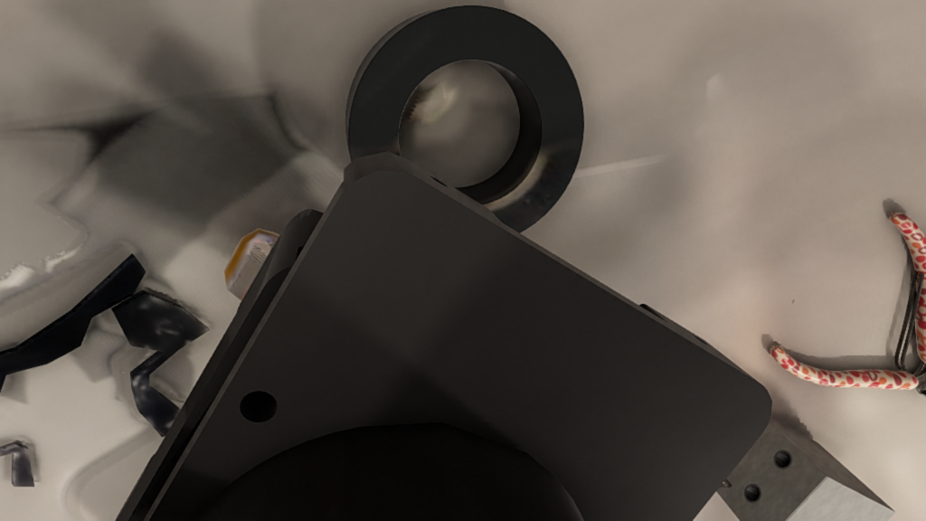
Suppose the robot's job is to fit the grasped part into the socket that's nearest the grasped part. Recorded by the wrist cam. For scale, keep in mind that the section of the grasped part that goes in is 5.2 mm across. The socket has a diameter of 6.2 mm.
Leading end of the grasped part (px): (730,485)
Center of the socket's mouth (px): (752,493)
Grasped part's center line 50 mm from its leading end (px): (641,444)
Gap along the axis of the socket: 12.9 mm
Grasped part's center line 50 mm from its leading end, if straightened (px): (640,444)
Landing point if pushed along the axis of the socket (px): (751,495)
